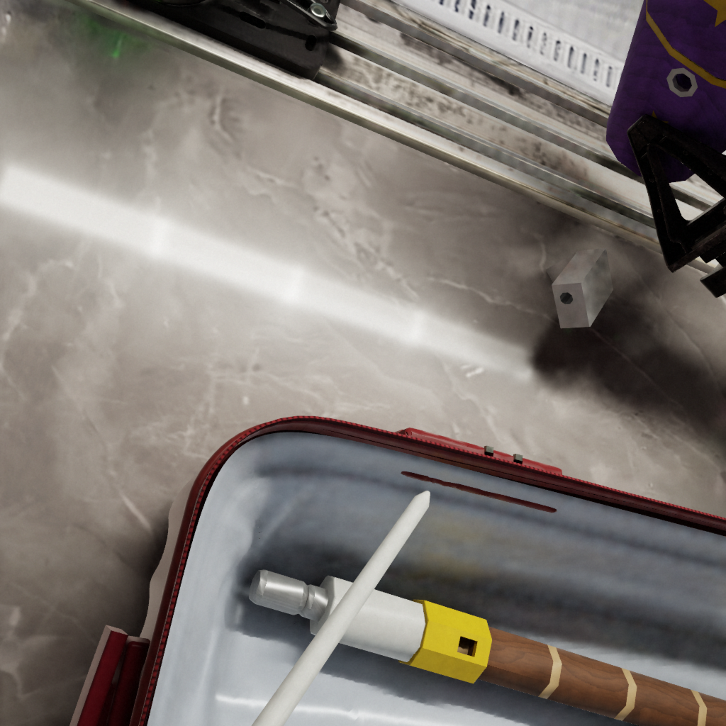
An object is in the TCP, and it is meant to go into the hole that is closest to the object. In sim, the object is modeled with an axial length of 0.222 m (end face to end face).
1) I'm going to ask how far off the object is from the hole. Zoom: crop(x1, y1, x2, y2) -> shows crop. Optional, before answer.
crop(290, 160, 710, 580)
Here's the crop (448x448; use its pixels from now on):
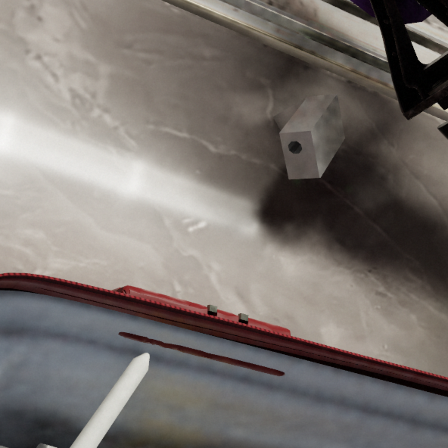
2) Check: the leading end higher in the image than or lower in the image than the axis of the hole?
Higher
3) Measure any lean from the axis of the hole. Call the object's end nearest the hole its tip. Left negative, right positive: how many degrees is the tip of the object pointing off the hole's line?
-5°
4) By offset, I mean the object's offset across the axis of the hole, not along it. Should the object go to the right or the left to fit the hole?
It should go to the left.
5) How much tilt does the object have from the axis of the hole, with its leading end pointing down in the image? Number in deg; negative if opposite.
10
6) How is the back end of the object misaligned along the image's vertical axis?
Tilted up
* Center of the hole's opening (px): (295, 147)
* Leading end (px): (146, 354)
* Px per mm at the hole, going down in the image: 1.8
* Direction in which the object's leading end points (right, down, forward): [0.40, -0.34, 0.85]
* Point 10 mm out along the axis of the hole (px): (289, 155)
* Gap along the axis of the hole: 183.5 mm
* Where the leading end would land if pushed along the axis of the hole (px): (302, 138)
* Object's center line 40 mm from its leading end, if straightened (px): (90, 433)
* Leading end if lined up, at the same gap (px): (138, 364)
